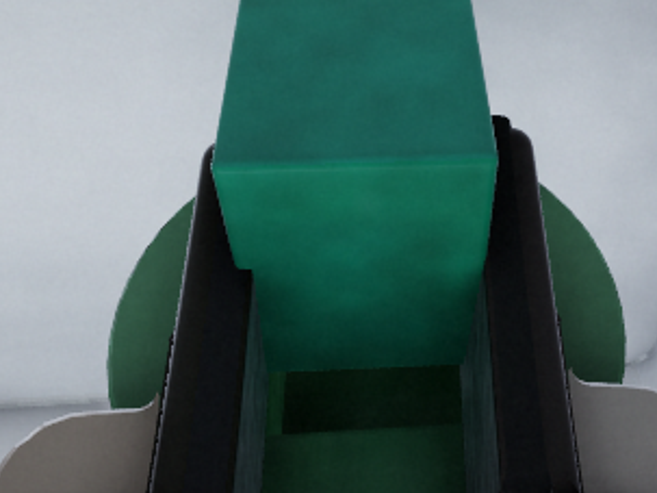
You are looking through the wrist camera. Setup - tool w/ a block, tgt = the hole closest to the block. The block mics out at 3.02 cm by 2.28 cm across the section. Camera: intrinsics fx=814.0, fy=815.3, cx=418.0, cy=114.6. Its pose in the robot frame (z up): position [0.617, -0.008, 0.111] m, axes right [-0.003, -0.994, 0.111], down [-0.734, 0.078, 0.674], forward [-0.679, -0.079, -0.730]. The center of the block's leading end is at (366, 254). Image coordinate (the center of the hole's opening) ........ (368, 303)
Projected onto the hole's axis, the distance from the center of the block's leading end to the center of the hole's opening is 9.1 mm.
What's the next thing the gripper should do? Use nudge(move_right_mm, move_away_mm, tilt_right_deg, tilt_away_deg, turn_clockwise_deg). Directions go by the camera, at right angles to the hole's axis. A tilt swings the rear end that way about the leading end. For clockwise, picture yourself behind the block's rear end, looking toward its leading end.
nudge(-0.2, -0.8, -1, 2, 0)

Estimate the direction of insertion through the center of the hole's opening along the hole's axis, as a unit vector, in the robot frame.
[-1.00, 0.00, 0.00]

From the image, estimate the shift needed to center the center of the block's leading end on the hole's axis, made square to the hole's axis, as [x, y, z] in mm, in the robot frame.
[0.0, 0.2, 0.8]

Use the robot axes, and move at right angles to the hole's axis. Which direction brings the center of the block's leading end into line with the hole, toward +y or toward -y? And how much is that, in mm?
0 mm
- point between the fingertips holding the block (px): (366, 191)
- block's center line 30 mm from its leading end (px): (356, 62)
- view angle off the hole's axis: 34°
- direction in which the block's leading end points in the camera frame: [-0.01, 0.72, 0.70]
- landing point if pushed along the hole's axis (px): (370, 298)
